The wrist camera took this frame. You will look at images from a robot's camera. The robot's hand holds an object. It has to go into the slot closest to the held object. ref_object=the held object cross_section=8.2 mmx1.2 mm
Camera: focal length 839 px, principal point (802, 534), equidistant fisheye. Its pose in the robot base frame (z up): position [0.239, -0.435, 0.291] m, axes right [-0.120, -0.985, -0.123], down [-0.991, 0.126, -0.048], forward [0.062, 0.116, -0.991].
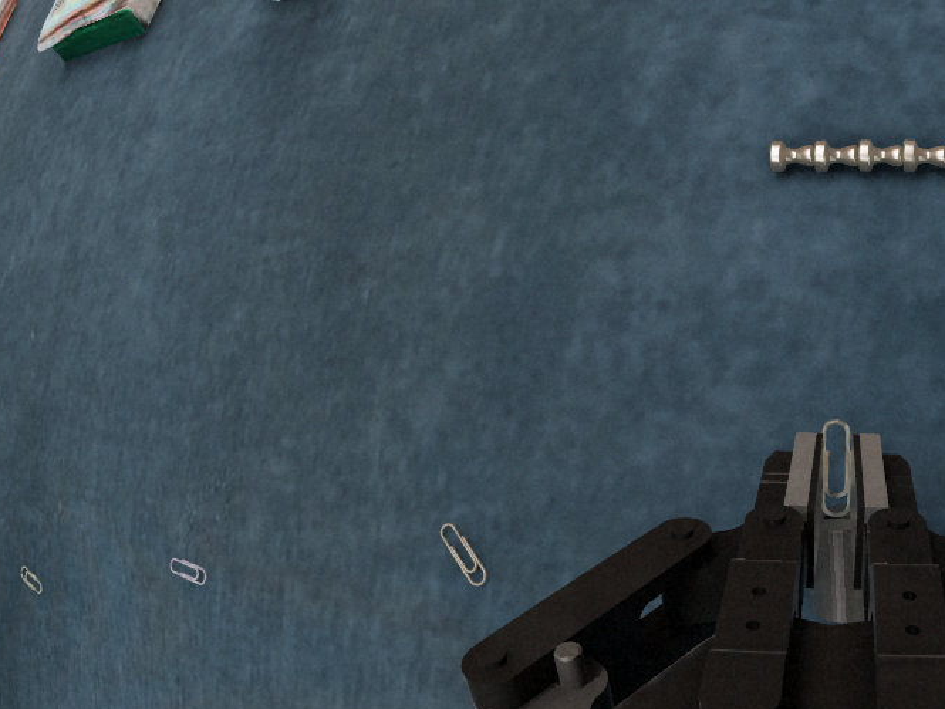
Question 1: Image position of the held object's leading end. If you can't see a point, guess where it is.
(835, 516)

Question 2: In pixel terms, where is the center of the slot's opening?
(841, 516)

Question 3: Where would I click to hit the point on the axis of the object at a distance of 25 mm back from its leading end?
(837, 432)

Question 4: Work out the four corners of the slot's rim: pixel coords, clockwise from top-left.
(824, 515), (859, 514), (859, 518), (823, 519)

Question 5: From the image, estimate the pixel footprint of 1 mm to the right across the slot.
3.7

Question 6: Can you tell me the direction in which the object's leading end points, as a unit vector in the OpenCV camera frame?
[0.00, 0.83, 0.56]

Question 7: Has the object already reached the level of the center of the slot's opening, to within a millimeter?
Yes

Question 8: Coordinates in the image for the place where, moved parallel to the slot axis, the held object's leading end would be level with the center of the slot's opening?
(835, 519)

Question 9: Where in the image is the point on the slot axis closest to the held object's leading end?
(841, 514)

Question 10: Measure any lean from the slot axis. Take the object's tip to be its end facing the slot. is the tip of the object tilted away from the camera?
yes

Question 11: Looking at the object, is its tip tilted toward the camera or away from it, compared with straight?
away

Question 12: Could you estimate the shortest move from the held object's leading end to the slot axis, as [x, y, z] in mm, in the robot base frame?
[0.5, -1.6, -1.5]

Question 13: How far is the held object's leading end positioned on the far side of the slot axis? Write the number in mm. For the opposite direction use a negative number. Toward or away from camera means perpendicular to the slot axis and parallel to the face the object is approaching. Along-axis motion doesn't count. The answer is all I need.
-1.5

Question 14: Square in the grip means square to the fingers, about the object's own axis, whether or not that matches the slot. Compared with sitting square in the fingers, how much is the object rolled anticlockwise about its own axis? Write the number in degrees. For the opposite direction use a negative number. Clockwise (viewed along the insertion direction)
-1

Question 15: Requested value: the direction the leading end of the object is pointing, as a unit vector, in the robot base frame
[-0.79, 0.17, -0.59]

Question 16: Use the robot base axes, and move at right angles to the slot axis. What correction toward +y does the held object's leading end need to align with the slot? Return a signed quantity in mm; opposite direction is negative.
-1.6

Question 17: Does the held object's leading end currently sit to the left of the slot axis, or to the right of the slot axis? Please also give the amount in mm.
Left, 1.6 mm

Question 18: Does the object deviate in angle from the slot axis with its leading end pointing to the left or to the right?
Left

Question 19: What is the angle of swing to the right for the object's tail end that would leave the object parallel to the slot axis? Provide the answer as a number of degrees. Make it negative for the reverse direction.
-4

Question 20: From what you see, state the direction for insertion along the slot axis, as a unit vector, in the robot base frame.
[-0.89, 0.10, -0.44]

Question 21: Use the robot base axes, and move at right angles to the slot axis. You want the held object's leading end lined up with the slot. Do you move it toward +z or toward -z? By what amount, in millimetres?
-z, 1.5 mm

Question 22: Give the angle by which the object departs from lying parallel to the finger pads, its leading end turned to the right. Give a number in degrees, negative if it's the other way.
0
